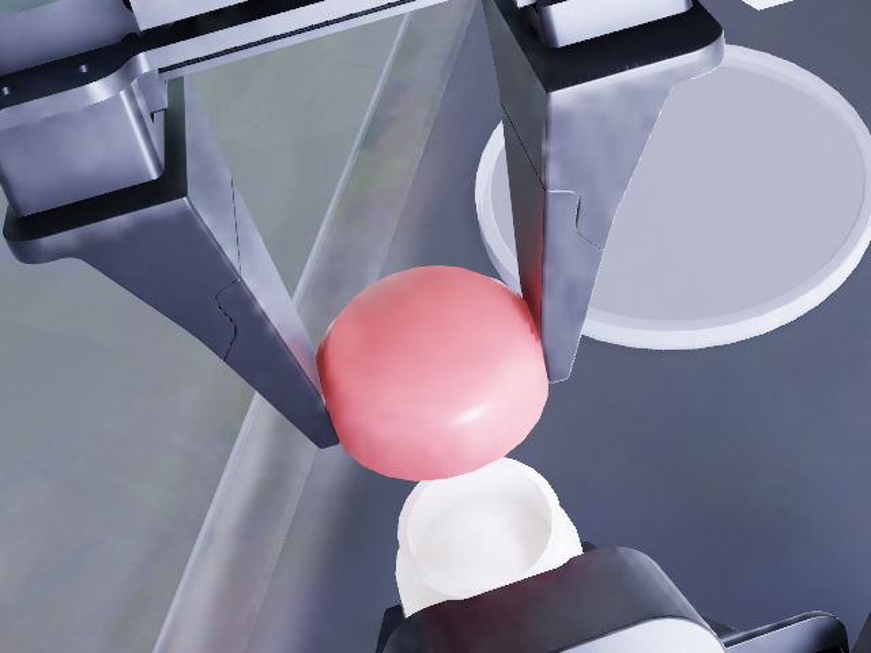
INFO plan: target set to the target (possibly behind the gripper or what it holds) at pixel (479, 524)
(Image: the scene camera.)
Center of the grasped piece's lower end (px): [438, 392]
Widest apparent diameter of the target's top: 165 px
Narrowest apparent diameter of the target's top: 140 px
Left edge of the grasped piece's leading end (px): [330, 420]
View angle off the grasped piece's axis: 43°
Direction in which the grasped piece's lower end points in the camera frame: [0.18, 0.69, 0.71]
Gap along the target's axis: 37 mm
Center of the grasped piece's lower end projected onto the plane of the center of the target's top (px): [464, 495]
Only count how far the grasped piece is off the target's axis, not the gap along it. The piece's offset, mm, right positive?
-2 mm
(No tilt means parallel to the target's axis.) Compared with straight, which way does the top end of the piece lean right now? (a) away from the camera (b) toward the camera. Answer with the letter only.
a
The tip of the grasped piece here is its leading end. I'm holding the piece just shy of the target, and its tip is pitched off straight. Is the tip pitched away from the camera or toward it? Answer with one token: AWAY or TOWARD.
TOWARD
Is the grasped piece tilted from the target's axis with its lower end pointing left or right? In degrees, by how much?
Right, 1°
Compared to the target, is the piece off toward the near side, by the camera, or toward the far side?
Toward the far side, 8 mm.
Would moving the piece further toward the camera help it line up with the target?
Yes
